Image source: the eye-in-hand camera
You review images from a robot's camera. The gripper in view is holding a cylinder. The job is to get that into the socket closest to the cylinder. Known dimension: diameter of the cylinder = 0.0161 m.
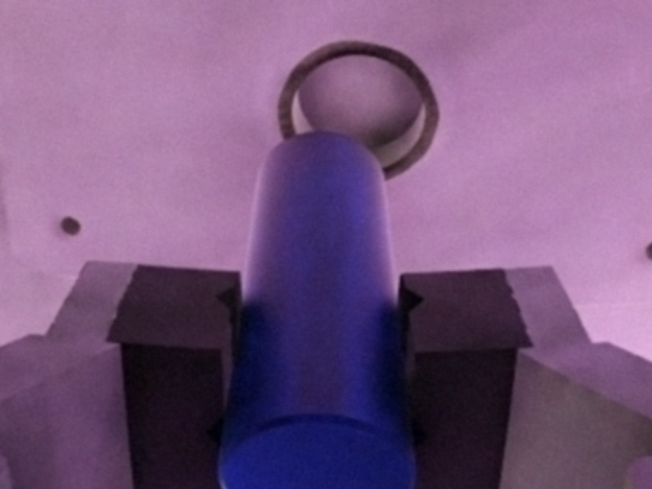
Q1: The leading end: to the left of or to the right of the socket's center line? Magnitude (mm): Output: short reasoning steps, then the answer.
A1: Leading end at (320, 184), socket at (358, 116)
Gap along the axis ≈ 15.0 mm
Pushed straight in, it lands at (329, 132)
Its miss has a component of 25.8 px to the left
Scale that way ≈ 7.16 px/mm
Offset = 25.8 / 7.16 = 3.6 mm
Answer: 3.6 mm left
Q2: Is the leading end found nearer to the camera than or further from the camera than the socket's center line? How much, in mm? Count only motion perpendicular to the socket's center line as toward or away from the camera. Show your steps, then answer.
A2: Leading end at (320, 184), socket at (358, 116)
Gap along the axis ≈ 15.0 mm
Pushed straight in, it lands at (329, 132)
Its miss has a component of 19.3 px further from the camera
Scale that way ≈ 6.34 px/mm
Offset = 19.3 / 6.34 = 3.0 mm
Answer: 3.0 mm further
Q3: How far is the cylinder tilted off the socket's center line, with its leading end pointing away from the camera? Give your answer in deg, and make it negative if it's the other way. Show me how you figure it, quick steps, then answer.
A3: If it were straight, the cylinder would be seen about 30° from end-on
It's seen about 31° from end-on
Its back end leans 31 - 30 = 1° further from the camera, so its leading end points nearer to the camera
Answer: -1
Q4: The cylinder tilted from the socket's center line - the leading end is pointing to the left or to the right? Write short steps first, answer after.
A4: Leading end at (320, 184)
30 mm back along its center line: (318, 337)
If it were straight, that would be at (294, 331)
The difference has a component of 24.2 px to the right
At about 10.33 px/mm, that's 24.2 / 10.33 = 2.3 mm
Its back end leans asin(2.3 / 30) = 4° that way, so its leading end points to the left
Answer: left
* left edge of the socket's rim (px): (291, 107)
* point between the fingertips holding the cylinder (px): (319, 325)
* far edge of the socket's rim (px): (349, 174)
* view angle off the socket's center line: 26°
